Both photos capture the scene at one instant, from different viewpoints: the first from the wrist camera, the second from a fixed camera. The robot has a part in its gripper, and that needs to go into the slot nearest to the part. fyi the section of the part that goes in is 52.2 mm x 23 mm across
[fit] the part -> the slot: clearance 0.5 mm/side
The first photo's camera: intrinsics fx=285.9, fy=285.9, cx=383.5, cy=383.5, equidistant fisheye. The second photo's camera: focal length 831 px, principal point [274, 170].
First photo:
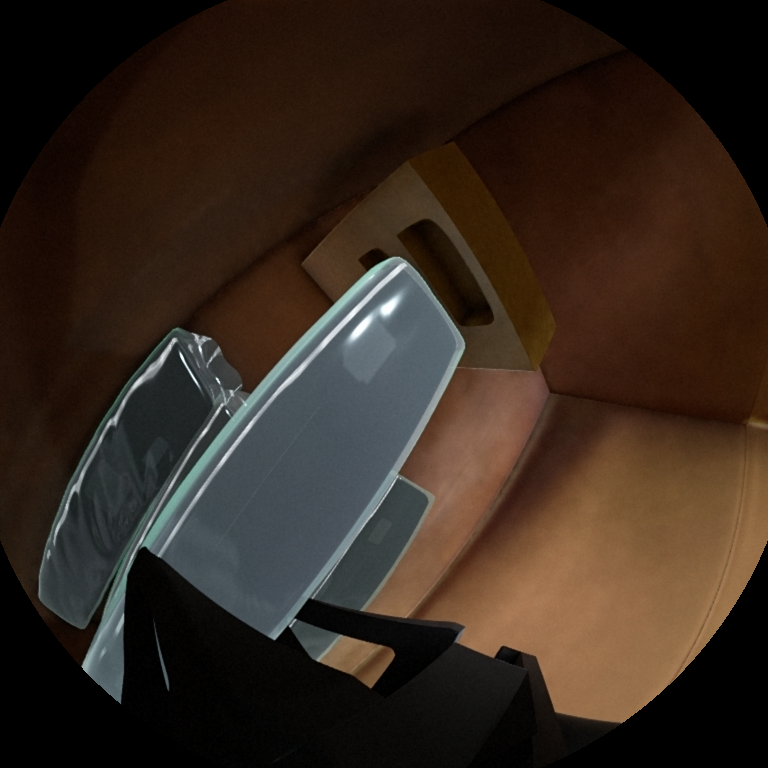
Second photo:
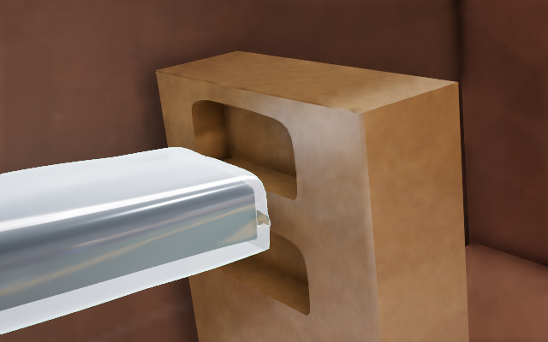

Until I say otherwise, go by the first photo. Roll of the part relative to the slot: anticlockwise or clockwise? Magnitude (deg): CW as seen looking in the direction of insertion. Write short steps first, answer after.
Across its leading end, its midline runs from [385, 260] to [454, 352]
Matched to the slot, that would run from [385, 260] to [454, 352]
So it's rolled about 0°
Answer: 0°
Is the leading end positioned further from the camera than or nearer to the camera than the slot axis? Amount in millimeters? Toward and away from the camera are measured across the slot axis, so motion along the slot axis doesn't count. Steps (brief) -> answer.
The first photo: leading end at [423, 308], slot at [449, 277]
The second photo: leading end at [215, 192], slot at [240, 145]
Let g be the gap along the axis, d the offset away from the first photo's camera, and s the offset to the right in the first photo
s ≈ 0.7 mm
In the first photo it looks 17.4 mm out along the axis: 0.74 g + 0.68 d = 17.4
In the second photo it looks 10.9 mm across the axis (down is positive): 1.0 d - 0.05 s = 10.9
Solving: g = 13.5 mm, d = 10.9 mm
Answer: further, 10.9 mm
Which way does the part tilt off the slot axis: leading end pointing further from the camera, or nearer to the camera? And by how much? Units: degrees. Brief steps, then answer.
If it were straight, the part would be seen about 56° from end-on
It's seen about 53° from end-on
Its rear end leans 56 - 53 = 3° nearer to the camera, so its leading end points further from the camera
Answer: further, 3°
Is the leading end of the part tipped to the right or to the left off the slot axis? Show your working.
Leading end at [423, 308]
50 mm back along its center line: [351, 400]
If it were straight, that would be at [344, 397]
The difference has a component of 6.8 px to the right
At about 2.83 px/mm, that's 6.8 / 2.83 = 2.4 mm
Its rear end leans asin(2.4 / 50) = 3° that way, so its leading end points to the left
Answer: left
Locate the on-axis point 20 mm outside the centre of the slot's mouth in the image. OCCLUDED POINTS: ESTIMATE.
[423, 305]
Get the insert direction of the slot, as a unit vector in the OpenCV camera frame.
[0.61, -0.73, 0.31]
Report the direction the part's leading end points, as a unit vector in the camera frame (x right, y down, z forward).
[0.56, -0.75, 0.35]
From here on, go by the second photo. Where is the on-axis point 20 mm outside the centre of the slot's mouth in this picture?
[182, 163]
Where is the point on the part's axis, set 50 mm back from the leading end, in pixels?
[52, 237]
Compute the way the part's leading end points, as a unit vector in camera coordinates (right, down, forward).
[0.79, -0.21, 0.58]
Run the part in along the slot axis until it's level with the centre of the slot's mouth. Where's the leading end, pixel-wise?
[253, 179]
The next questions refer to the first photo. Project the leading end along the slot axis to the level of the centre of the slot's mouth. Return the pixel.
[439, 290]
